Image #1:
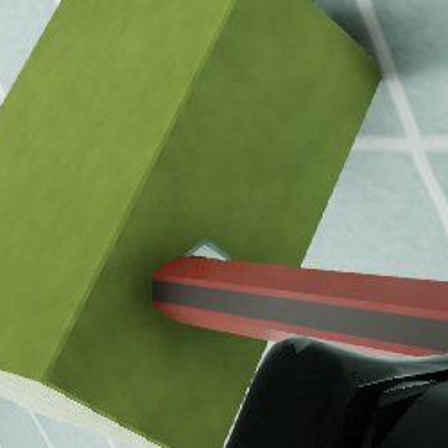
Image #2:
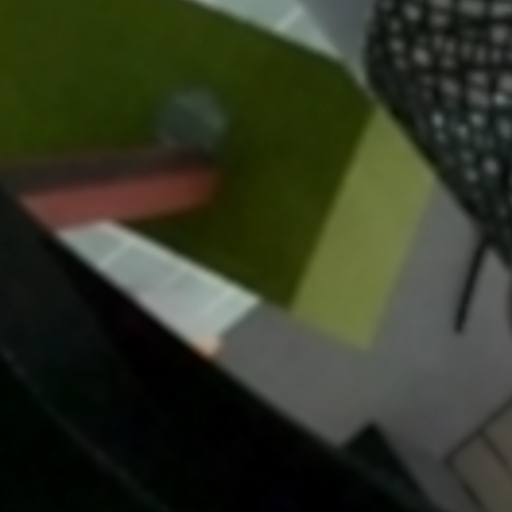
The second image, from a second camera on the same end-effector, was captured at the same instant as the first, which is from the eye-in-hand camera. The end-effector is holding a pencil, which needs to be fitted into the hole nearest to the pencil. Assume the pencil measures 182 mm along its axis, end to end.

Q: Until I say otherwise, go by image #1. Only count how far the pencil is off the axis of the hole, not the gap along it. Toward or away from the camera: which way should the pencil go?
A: Away from the camera

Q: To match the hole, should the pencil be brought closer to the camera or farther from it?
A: Farther

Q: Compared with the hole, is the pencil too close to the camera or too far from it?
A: Too close

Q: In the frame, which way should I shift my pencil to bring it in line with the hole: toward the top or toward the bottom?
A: top

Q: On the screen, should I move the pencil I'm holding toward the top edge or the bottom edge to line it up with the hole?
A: top

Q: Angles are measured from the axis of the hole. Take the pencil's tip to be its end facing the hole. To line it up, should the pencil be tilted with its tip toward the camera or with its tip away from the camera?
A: Tilt it 12° with its tip toward the camera.
